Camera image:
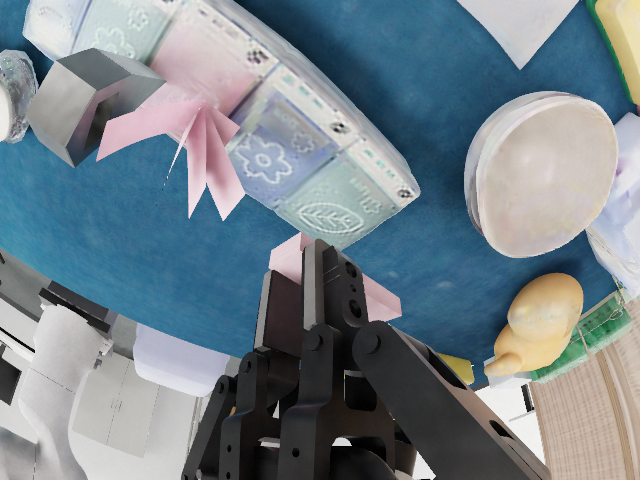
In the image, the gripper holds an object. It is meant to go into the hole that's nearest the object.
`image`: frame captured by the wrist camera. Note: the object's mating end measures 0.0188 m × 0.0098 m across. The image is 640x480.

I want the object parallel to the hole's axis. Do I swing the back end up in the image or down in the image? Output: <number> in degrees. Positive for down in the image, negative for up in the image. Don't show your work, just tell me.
1
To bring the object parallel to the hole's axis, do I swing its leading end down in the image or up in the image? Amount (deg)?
up, 1°
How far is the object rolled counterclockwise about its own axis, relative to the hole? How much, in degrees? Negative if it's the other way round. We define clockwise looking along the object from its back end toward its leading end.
6
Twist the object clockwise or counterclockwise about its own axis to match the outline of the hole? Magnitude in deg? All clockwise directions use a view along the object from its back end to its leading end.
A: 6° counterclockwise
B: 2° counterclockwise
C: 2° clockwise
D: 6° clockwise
D
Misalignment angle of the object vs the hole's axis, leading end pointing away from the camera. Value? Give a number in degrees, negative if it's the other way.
-5
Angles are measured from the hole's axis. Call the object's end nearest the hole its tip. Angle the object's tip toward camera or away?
away
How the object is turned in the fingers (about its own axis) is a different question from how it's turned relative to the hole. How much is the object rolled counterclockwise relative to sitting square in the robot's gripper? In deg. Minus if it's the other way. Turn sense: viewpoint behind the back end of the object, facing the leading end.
5
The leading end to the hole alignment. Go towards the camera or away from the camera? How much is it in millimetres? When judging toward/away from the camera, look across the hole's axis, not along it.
away, 1.6 mm
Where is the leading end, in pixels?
(284, 250)
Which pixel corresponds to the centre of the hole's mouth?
(100, 121)
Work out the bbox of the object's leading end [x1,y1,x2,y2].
[268, 231, 301, 268]
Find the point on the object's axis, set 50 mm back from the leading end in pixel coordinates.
(360, 295)
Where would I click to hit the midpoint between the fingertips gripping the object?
(307, 279)
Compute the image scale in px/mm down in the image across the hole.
2.8
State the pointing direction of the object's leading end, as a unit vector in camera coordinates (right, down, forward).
[-0.69, -0.48, -0.55]
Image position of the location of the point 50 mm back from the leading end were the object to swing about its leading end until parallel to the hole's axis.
(363, 300)
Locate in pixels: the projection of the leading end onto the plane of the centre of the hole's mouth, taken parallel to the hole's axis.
(98, 122)
